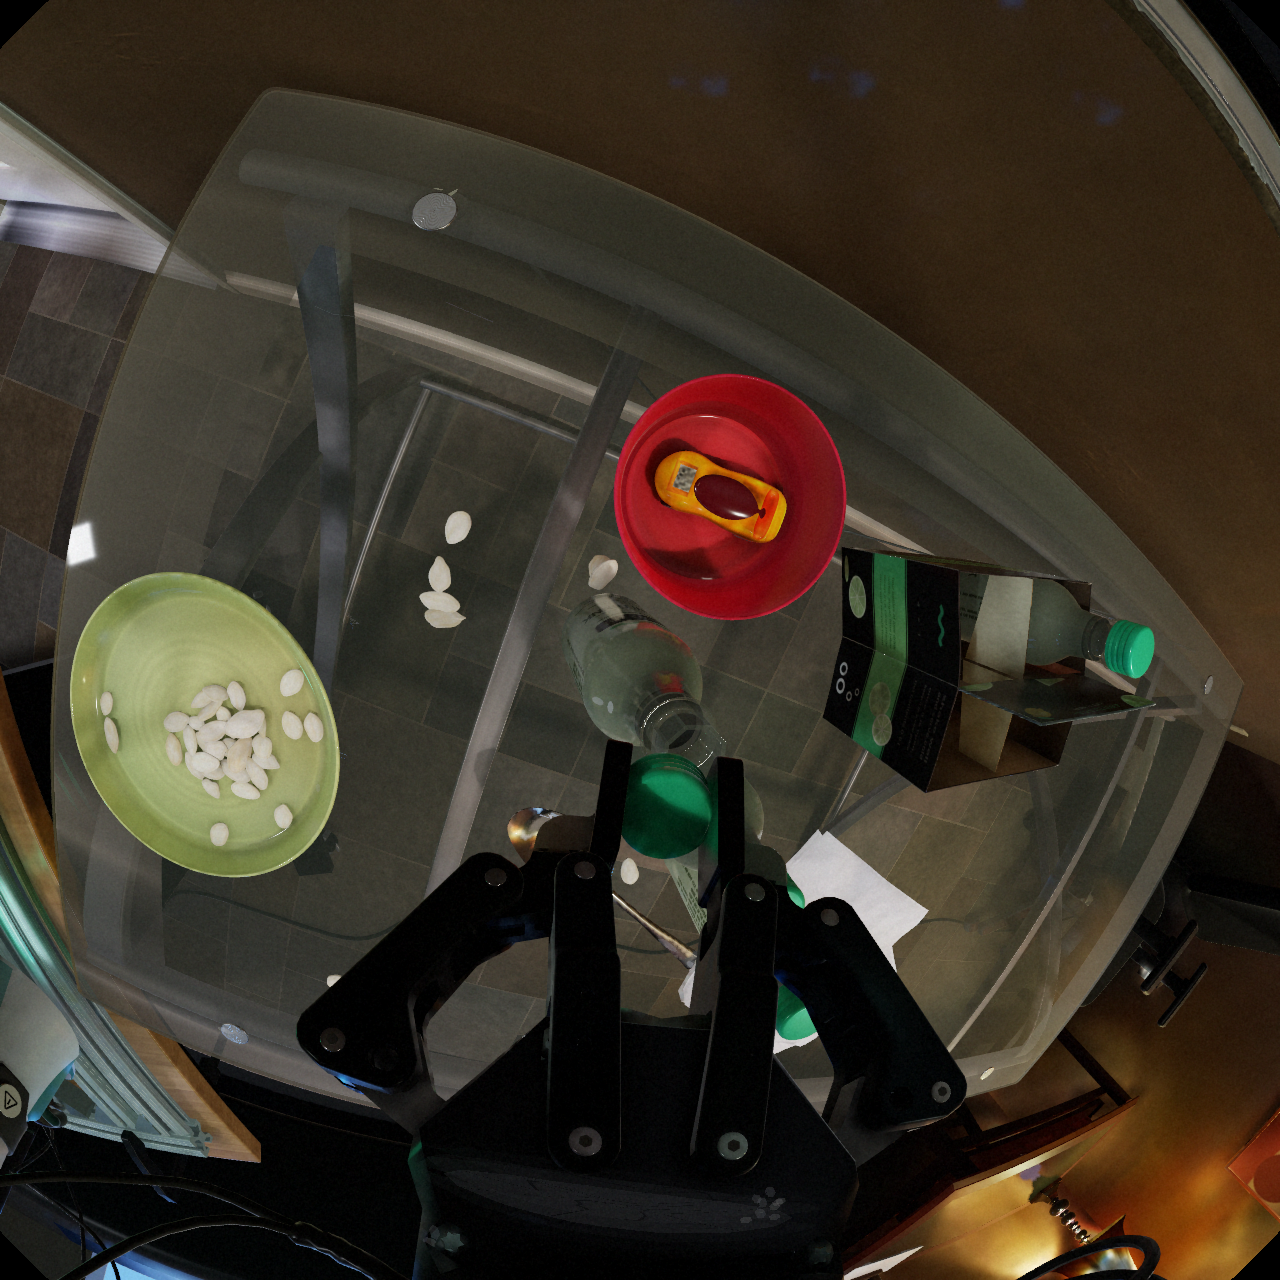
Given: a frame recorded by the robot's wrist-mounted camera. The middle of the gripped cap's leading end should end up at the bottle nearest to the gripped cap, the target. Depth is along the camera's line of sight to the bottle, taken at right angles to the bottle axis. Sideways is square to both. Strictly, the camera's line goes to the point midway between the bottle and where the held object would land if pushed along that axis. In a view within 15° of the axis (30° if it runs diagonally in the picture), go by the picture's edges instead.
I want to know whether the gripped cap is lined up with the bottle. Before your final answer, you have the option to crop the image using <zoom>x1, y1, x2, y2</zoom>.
<zoom>520, 690, 780, 950</zoom>
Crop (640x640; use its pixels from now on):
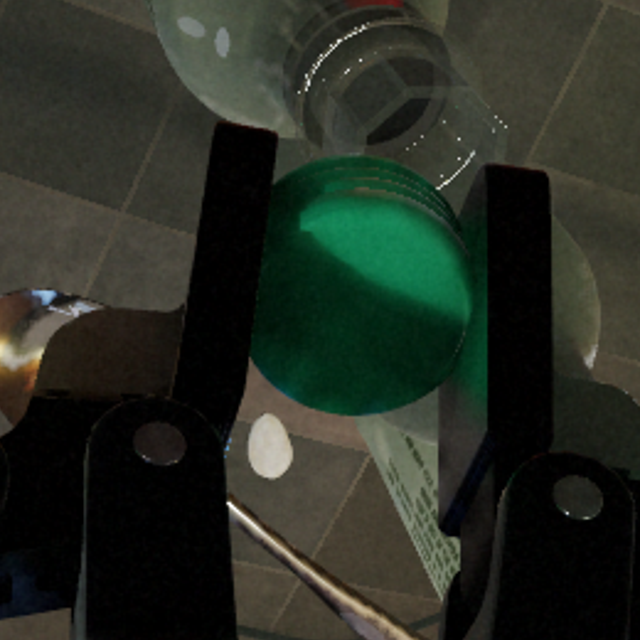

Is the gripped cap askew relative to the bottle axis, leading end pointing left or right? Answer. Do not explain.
Right

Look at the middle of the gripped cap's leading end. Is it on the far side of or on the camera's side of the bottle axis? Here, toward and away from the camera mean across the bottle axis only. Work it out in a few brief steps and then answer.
Leading end at (351, 256), bottle at (429, 161)
Gap along the axis ≈ 6.4 mm
Pushed straight on, it lands at (337, 231)
Its miss has a component of 8.9 px away from the camera
Scale that way ≈ 7.19 px/mm
Offset = 8.9 / 7.19 = 1.2 mm
Answer: Far side

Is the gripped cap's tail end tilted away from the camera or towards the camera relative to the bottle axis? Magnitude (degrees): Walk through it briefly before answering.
Leading end at (351, 256)
10 mm back along its center line: (356, 290)
If it were straight, that would be at (374, 297)
The difference has a component of 14.3 px towards the camera
At about 7.59 px/mm, that's 14.3 / 7.59 = 1.9 mm
Its tail end leans asin(1.9 / 10) = 11° that way, so its leading end points away from the camera
Answer: 11 degrees towards

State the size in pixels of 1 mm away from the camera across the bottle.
7.2

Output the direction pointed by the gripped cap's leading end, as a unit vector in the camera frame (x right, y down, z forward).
[-0.02, -0.13, 0.99]

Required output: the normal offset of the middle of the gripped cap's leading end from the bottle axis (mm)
13.8
